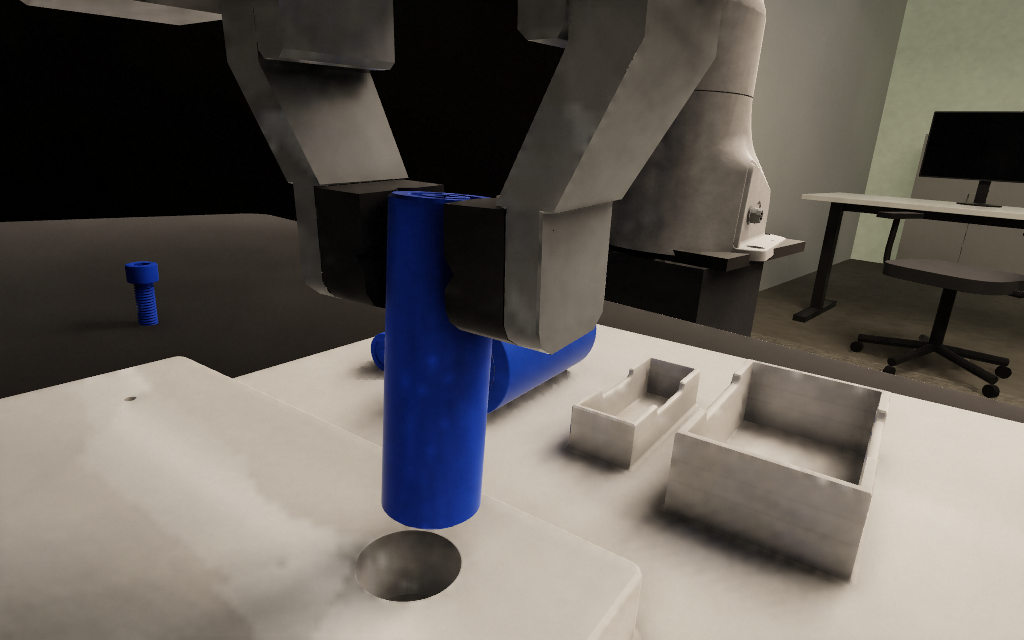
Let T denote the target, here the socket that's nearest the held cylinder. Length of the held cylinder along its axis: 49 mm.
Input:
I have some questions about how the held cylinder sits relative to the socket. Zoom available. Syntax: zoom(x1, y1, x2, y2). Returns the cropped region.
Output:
zoom(110, 30, 720, 640)
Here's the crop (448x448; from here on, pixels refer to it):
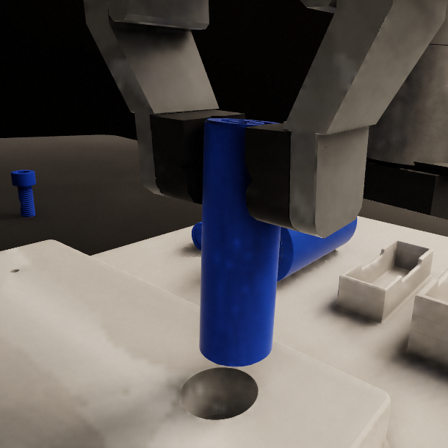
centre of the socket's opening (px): (219, 391)
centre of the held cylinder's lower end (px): (236, 346)
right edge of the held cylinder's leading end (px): (272, 346)
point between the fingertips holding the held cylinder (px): (246, 212)
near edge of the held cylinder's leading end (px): (236, 368)
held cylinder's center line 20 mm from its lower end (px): (240, 262)
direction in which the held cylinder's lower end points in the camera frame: [-0.08, 0.96, 0.26]
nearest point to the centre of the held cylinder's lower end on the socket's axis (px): (220, 354)
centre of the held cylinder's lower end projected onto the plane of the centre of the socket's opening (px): (235, 381)
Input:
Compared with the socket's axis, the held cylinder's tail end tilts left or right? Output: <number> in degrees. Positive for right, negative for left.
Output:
1
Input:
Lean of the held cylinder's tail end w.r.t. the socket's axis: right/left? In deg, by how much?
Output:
1° right
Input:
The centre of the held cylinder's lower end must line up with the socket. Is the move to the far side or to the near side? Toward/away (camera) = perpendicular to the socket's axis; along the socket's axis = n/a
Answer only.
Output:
near side
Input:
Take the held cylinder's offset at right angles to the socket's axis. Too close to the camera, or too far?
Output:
Too far.
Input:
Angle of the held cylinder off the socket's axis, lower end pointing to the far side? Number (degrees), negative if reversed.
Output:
-1
